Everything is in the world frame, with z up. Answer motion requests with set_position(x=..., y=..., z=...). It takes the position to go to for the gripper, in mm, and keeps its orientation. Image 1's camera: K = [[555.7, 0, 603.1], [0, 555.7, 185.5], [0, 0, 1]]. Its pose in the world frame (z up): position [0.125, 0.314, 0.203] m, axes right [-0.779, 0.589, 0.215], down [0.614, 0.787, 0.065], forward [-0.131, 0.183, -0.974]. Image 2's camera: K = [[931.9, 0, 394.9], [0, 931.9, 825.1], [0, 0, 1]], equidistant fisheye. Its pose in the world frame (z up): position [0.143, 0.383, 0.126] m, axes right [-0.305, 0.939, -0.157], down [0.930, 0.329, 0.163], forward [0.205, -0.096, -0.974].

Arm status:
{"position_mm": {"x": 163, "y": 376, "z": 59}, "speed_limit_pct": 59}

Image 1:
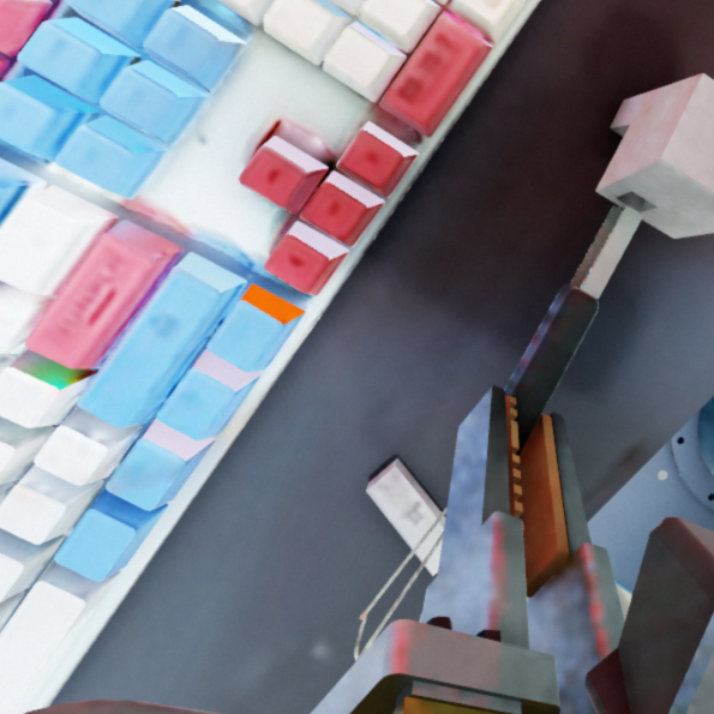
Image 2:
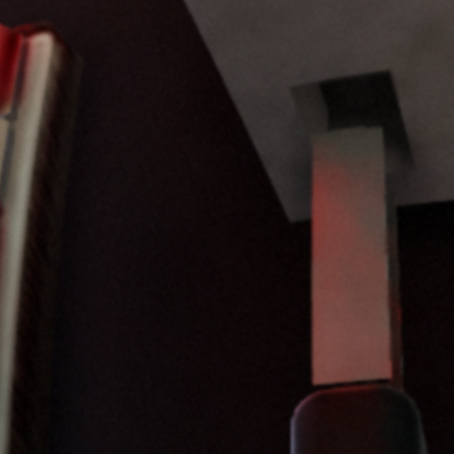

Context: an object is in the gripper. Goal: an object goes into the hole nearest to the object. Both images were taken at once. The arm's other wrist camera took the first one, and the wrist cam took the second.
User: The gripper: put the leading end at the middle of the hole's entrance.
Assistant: set_position(x=160, y=375, z=61)

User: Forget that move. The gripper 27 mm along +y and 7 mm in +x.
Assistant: set_position(x=170, y=403, z=59)
